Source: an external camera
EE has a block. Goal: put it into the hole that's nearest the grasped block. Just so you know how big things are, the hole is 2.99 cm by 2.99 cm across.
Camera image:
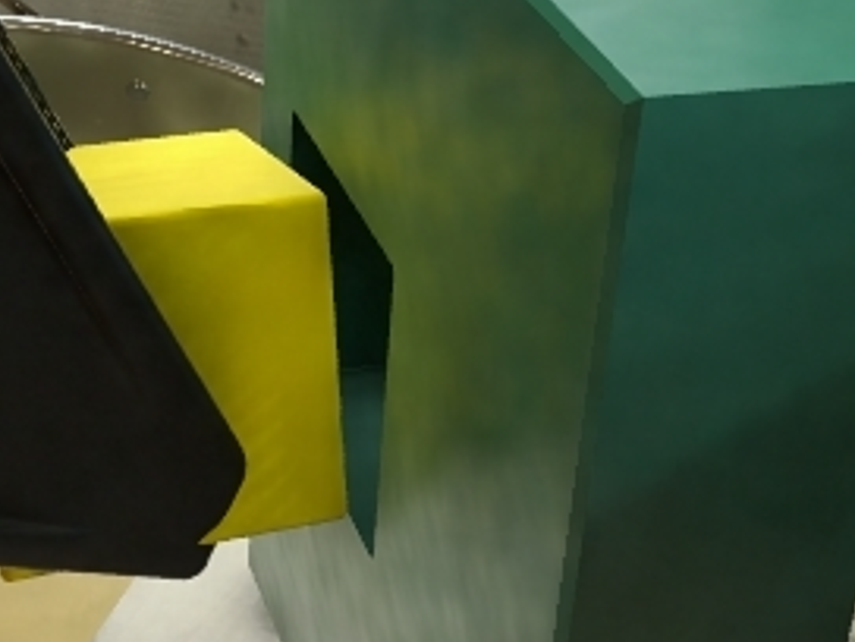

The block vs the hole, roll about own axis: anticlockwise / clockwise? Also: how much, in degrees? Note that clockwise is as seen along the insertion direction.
15° anticlockwise
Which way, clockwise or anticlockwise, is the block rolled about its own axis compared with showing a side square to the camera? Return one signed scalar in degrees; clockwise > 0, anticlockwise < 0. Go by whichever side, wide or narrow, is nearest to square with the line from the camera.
17
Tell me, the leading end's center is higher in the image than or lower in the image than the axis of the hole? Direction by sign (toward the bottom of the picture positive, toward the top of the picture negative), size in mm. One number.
-1.8
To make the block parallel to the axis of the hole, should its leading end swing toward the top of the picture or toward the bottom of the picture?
Down
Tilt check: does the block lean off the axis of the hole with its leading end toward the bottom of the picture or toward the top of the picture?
Up
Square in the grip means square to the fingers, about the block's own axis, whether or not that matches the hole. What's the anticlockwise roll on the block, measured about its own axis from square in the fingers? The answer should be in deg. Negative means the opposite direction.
10
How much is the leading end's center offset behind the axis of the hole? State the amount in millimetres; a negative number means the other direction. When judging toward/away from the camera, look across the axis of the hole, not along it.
3.2
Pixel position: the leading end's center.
[292, 315]
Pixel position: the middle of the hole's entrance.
[332, 330]
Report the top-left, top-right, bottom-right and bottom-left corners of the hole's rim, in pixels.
[292, 107], [394, 267], [373, 562], [281, 380]
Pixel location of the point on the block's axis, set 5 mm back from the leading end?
[238, 323]
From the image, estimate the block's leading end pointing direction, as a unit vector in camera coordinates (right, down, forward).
[0.91, -0.14, 0.40]
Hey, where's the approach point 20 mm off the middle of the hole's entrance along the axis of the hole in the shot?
[106, 356]
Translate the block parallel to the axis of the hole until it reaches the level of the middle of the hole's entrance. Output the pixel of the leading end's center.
[320, 312]
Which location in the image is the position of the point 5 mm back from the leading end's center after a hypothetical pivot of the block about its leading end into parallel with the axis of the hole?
[238, 321]
